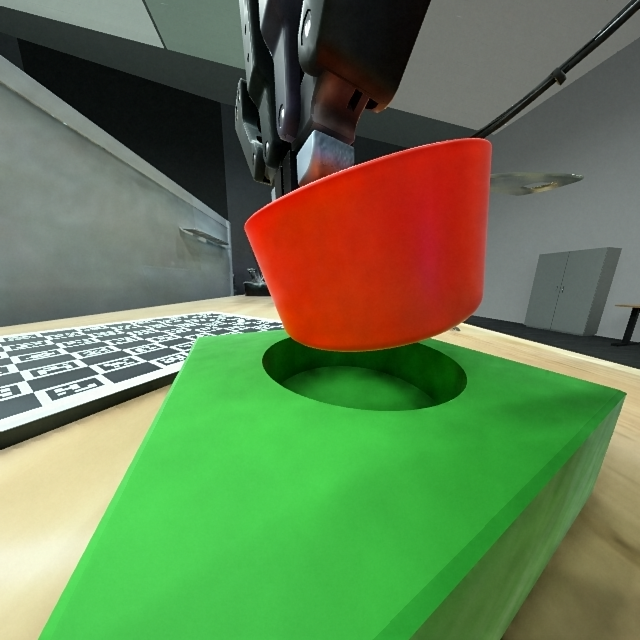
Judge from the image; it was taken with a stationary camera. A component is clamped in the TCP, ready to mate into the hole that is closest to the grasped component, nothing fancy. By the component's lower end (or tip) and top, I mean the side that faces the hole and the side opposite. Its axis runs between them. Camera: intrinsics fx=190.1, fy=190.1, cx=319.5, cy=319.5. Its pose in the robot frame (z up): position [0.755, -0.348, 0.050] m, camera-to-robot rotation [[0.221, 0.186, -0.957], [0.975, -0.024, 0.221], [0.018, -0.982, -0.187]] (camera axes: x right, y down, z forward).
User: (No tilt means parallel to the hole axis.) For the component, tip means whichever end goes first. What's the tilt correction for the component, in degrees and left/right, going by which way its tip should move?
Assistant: 12.7° left
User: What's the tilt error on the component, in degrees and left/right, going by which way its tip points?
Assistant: 12.7° right
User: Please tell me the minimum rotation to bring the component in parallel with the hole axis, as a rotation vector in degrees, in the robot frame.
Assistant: [-18, -7, 0]
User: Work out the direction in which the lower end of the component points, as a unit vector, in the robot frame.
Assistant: [-0.12, 0.30, -0.95]
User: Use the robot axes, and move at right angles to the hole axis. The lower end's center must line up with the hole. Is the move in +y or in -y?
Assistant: -y
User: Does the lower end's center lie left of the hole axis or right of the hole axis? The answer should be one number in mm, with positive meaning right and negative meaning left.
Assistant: 4.0
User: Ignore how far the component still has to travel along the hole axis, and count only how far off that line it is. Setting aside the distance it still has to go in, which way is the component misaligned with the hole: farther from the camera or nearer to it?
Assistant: Farther
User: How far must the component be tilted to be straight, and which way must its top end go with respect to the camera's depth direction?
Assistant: 14.1 degrees, top end away from the camera
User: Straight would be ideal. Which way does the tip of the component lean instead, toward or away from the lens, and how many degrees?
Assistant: Away from the lens, 14.1°
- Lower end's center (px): (369, 307)
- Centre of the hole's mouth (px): (355, 352)
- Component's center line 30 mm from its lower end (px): (353, 215)
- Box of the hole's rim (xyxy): [262, 330, 466, 410]
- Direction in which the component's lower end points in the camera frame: [0.25, 0.90, 0.36]
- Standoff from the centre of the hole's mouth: 16.8 mm
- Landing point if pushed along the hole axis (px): (366, 351)
